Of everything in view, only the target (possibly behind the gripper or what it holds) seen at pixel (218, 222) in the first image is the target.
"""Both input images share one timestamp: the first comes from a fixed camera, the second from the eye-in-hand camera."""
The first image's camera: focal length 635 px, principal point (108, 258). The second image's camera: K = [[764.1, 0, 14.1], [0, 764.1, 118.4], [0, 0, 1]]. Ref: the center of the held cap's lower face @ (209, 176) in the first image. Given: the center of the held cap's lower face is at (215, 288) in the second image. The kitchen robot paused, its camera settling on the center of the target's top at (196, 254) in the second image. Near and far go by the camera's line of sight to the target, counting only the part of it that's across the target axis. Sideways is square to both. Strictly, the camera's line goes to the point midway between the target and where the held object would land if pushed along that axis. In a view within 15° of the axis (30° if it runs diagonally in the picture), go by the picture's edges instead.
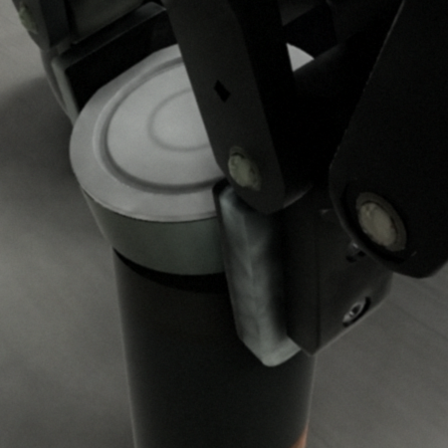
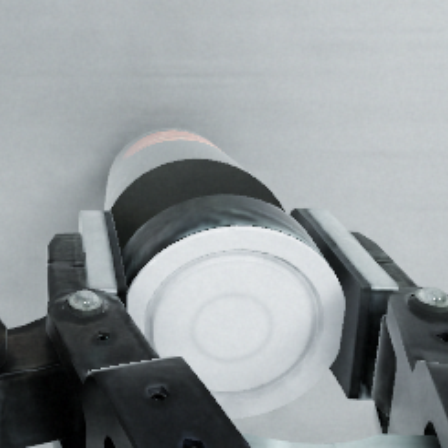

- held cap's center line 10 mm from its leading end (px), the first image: (197, 131)
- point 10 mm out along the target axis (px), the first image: (218, 174)
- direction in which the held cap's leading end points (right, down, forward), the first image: [0.29, 0.60, 0.74]
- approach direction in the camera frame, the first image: [0.10, 0.79, 0.60]
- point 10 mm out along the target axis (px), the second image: (201, 266)
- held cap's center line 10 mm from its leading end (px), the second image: (228, 319)
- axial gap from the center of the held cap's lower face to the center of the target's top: 12 mm
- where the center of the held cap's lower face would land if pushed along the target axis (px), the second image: (208, 272)
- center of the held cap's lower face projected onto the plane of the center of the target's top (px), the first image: (209, 236)
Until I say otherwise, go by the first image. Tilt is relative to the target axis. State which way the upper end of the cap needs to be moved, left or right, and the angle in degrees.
Right, 10 degrees
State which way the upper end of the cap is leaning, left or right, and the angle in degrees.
Left, 10 degrees
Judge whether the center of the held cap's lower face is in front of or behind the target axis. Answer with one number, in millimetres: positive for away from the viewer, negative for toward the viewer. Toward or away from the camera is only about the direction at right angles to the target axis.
-4
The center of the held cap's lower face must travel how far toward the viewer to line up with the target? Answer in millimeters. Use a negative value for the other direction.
-4
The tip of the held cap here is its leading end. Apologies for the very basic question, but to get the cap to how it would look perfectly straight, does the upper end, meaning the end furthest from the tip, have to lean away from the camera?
Yes
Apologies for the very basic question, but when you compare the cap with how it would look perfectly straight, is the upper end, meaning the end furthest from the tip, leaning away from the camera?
No
